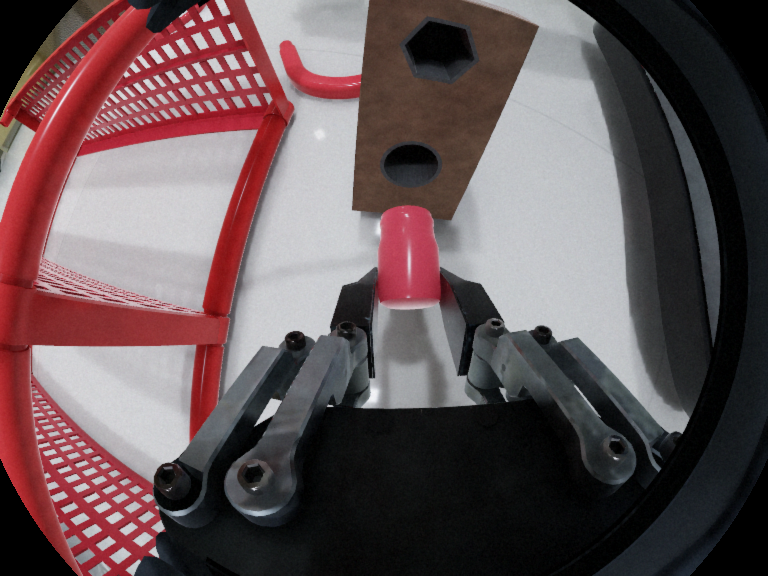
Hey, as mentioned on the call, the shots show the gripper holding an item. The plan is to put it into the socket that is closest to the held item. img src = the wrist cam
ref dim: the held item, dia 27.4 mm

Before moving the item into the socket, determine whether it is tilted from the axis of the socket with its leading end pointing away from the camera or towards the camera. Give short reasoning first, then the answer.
If it were straight, the item would be seen about 50° from end-on
It's seen about 64° from end-on
Its rear end leans 64 - 50 = 14° away from the camera, so its leading end points towards the camera
=> towards
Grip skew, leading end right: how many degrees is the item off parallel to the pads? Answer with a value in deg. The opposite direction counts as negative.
-1
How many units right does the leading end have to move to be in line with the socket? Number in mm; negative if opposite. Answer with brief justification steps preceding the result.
Leading end at [406, 217], socket at [411, 165]
Gap along the axis ≈ 33.7 mm
Pushed straight in, it lands at [404, 170]
Its miss has a component of 7.0 px left
Scale that way ≈ 1.86 px/mm
Offset = 7.0 / 1.86 = 3.8 mm
=> 3.8
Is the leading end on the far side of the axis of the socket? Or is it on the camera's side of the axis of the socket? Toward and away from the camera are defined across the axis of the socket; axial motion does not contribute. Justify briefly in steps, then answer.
Leading end at [406, 217], socket at [411, 165]
Gap along the axis ≈ 33.7 mm
Pushed straight in, it lands at [404, 170]
Its miss has a component of 4.5 px away from the camera
Scale that way ≈ 1.38 px/mm
Offset = 4.5 / 1.38 = 3.3 mm
=> far side
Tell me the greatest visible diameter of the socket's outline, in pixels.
54 px
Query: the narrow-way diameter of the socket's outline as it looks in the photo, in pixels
40 px
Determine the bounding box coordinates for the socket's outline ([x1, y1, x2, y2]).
[383, 144, 438, 185]
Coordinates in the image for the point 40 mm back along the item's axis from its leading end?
[410, 301]
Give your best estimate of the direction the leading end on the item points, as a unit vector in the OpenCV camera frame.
[-0.02, -0.98, 0.21]
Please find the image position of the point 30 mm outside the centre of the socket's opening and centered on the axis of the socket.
[413, 206]
